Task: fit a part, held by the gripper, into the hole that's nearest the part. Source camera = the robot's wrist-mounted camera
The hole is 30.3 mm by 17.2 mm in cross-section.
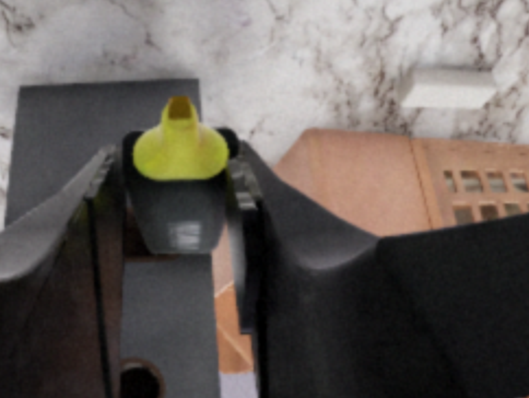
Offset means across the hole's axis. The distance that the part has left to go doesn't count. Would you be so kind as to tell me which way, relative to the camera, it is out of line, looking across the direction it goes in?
Toward the camera
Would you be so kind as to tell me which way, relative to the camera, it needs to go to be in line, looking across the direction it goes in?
Away from the camera
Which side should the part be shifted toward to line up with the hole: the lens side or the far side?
the far side
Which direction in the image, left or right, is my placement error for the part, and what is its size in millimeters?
Right, 18 mm
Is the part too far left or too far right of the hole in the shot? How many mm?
Right, 18 mm
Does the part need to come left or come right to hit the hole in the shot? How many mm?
Left, 18 mm
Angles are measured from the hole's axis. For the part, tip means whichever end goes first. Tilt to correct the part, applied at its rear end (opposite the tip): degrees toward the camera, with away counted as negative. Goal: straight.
-3°
